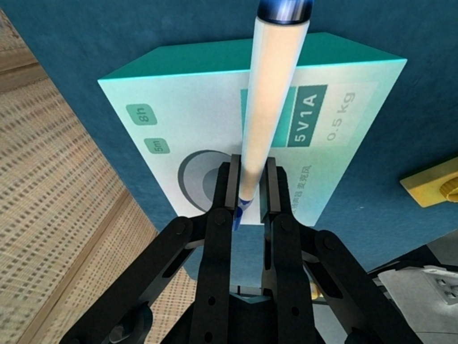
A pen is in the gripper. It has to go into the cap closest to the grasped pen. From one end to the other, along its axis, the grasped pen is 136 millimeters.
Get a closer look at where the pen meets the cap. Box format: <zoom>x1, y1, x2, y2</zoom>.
<zoom>190, 160, 290, 260</zoom>
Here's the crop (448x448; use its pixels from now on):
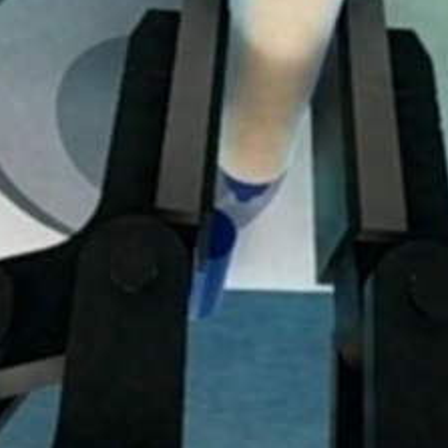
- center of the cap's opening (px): (205, 232)
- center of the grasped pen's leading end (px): (243, 194)
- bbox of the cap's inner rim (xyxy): [175, 206, 234, 258]
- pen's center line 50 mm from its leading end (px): (269, 68)
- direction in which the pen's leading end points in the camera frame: [0.00, 0.55, 0.83]
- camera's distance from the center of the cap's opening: 16.6 cm
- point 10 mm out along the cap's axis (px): (209, 206)
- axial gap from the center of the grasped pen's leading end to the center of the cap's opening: 13.0 mm
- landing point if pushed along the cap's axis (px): (236, 227)
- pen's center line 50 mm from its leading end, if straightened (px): (282, 19)

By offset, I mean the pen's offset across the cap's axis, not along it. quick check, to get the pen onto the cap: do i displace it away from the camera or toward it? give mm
toward the camera, 2.9 mm

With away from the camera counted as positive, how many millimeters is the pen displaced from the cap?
2.9 mm

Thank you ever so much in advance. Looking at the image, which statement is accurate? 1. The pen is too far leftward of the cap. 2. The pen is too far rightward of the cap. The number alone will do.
2

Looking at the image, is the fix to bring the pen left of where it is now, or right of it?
The fix is to bring it left.

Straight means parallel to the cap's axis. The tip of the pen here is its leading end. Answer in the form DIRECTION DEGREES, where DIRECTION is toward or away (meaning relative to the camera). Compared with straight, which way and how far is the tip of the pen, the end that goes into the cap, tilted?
away 12
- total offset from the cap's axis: 7.2 mm
